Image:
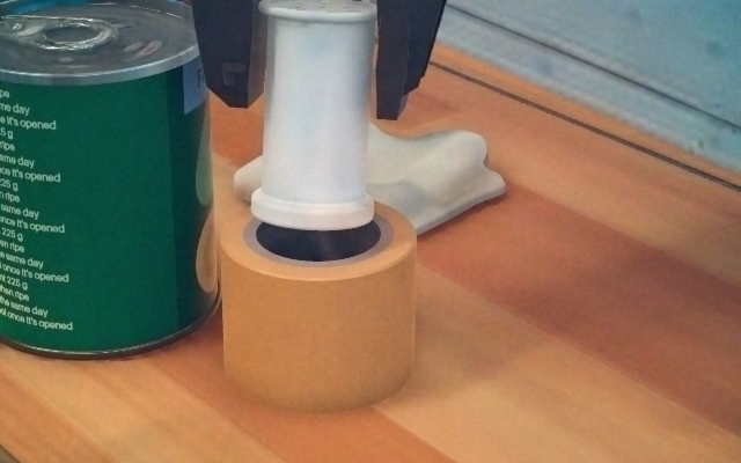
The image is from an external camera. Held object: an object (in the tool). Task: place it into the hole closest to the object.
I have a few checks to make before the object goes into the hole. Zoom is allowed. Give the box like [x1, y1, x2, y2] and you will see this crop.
[190, 0, 550, 360]
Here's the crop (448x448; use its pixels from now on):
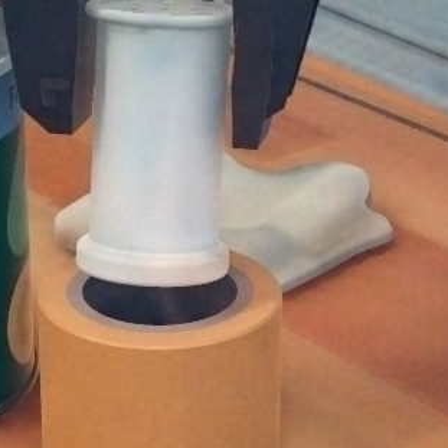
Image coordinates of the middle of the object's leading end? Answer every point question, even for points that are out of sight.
(152, 268)
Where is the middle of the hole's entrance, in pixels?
(160, 290)
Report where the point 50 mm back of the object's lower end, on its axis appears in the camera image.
(164, 11)
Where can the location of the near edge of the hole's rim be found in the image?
(160, 325)
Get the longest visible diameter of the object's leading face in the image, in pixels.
152 px
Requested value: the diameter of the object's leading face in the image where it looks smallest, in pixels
37 px
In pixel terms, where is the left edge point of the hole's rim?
(82, 290)
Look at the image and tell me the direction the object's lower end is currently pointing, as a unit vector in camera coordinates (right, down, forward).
[-0.06, 0.97, 0.25]
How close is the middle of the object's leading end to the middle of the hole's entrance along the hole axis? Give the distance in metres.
0.005 m
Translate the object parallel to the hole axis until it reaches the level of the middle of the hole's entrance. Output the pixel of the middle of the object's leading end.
(152, 294)
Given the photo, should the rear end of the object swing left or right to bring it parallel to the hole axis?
left
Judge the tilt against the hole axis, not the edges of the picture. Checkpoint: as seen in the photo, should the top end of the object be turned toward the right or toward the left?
left
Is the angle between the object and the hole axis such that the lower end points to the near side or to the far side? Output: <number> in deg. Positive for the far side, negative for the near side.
-11
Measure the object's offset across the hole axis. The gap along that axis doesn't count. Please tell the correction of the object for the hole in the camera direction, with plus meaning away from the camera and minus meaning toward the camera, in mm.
+2 mm
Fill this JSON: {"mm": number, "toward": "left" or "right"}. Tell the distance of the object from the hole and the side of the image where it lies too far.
{"mm": 2, "toward": "left"}
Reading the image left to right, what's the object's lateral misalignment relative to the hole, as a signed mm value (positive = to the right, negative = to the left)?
-2 mm
